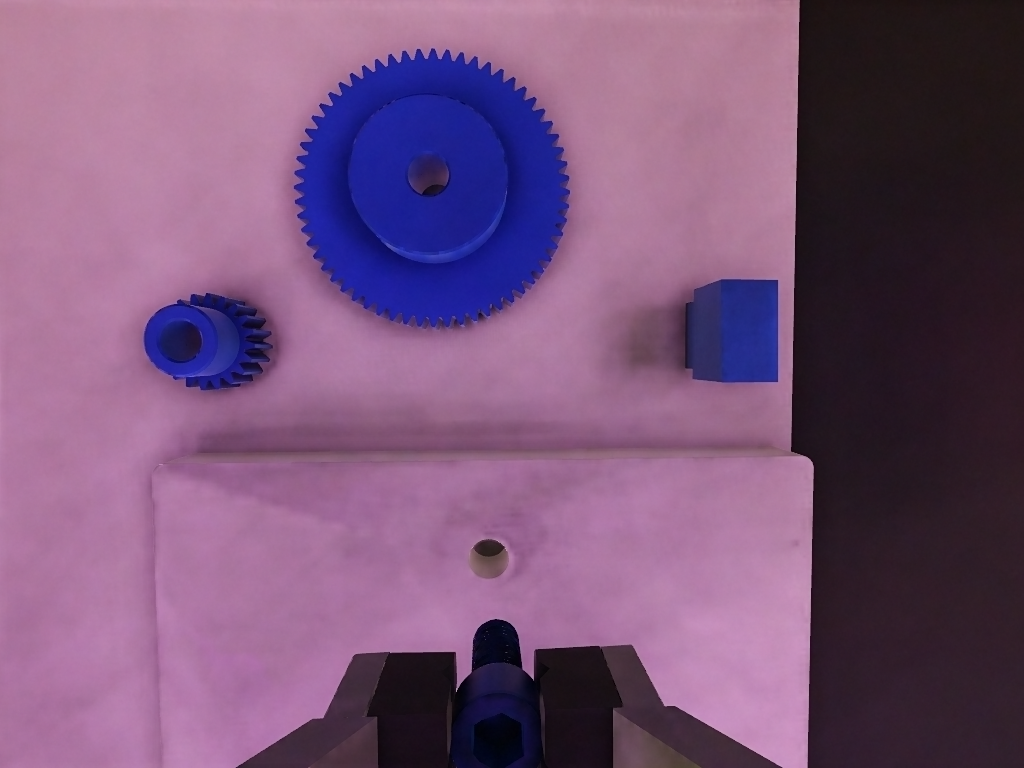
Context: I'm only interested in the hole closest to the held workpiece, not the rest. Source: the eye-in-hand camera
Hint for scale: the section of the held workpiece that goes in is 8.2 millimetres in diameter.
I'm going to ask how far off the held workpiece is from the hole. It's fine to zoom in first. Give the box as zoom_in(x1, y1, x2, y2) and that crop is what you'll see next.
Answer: zoom_in(260, 428, 600, 768)
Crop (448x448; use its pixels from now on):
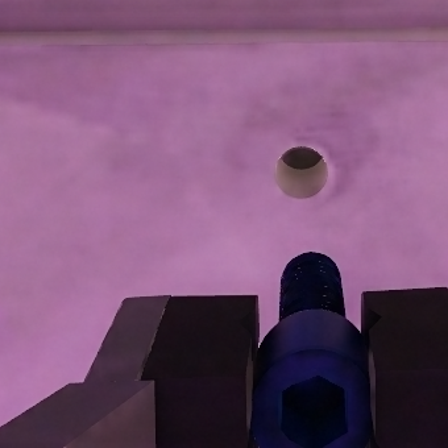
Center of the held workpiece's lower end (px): [310, 279]
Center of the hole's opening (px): [301, 172]
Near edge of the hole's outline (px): [301, 146]
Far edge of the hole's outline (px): [301, 198]
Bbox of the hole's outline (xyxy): [275, 147, 327, 197]
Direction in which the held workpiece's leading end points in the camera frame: [-0.03, -0.01, 1.00]
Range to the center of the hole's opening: 13.1 cm
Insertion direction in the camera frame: [-0.04, -0.05, 1.00]
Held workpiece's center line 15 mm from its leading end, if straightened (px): [312, 346]
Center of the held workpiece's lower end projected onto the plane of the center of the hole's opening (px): [309, 198]

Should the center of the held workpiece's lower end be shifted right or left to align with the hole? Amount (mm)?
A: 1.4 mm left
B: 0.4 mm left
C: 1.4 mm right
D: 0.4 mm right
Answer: A

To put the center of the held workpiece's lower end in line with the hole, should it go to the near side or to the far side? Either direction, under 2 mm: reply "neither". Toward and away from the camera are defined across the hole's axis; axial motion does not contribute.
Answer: Near side

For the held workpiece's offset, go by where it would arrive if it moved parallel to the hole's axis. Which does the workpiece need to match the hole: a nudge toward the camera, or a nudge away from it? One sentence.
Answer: It needs a nudge toward the camera.

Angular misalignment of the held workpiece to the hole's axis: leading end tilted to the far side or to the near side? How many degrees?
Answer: 2° to the far side

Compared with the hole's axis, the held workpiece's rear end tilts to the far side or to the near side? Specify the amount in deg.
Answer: 2° to the near side
